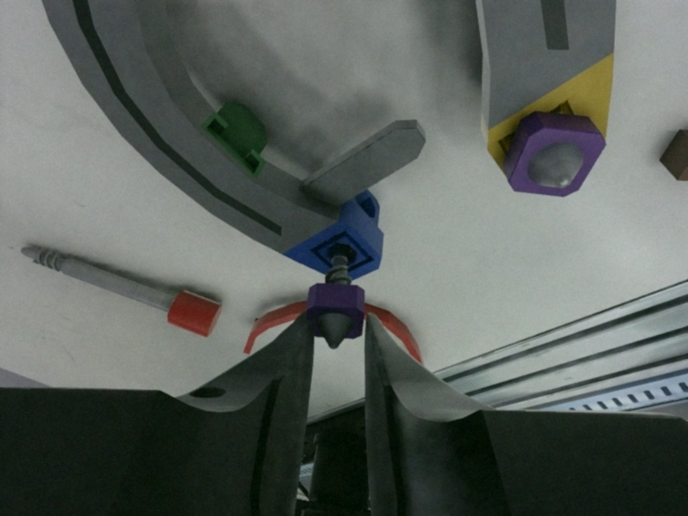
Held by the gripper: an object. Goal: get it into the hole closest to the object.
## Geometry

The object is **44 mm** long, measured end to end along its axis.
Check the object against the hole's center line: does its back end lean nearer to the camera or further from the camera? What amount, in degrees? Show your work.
If it were straight, the object would be seen about 45° from end-on
It's seen about 47° from end-on
Its back end leans 47 - 45 = 2° further from the camera, so its leading end points nearer to the camera
Answer: further, 2°
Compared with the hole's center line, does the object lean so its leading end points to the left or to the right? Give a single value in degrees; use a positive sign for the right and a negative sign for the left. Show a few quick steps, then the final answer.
Leading end at [340, 256]
30 mm back along its center line: [335, 314]
If it were straight, that would be at [328, 312]
The difference has a component of 7.3 px to the right
At about 2.65 px/mm, that's 7.3 / 2.65 = 2.8 mm
Its back end leans asin(2.8 / 30) = 5° that way, so its leading end points to the left
Answer: -5
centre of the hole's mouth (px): [341, 254]
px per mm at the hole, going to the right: 2.3
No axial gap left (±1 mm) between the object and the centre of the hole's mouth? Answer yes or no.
yes
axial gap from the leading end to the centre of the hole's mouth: 0.5 mm
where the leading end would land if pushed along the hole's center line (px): [340, 255]
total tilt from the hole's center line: 6°
